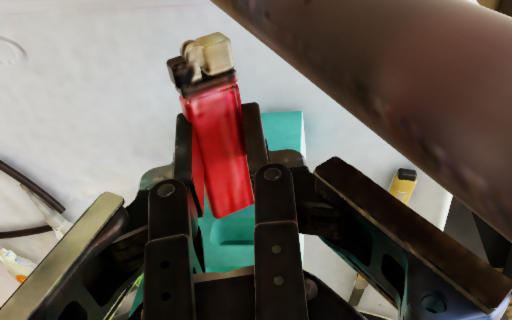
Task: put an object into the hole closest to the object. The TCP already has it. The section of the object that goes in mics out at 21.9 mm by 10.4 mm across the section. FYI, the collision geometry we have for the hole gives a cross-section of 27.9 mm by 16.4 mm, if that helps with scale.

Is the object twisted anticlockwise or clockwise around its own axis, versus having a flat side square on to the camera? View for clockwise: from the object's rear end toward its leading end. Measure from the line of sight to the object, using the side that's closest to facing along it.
Anticlockwise
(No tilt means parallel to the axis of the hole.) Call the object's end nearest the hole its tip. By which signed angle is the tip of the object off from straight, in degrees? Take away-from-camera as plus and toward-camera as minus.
-4°
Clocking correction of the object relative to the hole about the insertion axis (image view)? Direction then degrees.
CW 32 deg
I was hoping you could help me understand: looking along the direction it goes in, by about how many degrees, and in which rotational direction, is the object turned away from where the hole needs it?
32° counterclockwise
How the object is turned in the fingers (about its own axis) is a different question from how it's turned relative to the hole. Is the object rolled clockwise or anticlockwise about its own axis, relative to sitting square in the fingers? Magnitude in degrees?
Anticlockwise, 21 degrees
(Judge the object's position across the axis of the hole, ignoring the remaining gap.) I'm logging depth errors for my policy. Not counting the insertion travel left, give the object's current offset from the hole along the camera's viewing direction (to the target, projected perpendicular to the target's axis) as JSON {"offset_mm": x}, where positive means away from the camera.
{"offset_mm": 4.1}
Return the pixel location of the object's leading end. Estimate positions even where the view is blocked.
(233, 207)
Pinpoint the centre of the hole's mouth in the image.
(240, 231)
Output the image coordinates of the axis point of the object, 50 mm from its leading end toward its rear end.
(209, 111)
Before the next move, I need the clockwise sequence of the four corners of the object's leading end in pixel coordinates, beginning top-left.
(209, 211), (250, 193), (258, 204), (216, 222)
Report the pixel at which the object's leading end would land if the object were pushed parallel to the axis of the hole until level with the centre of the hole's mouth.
(238, 224)
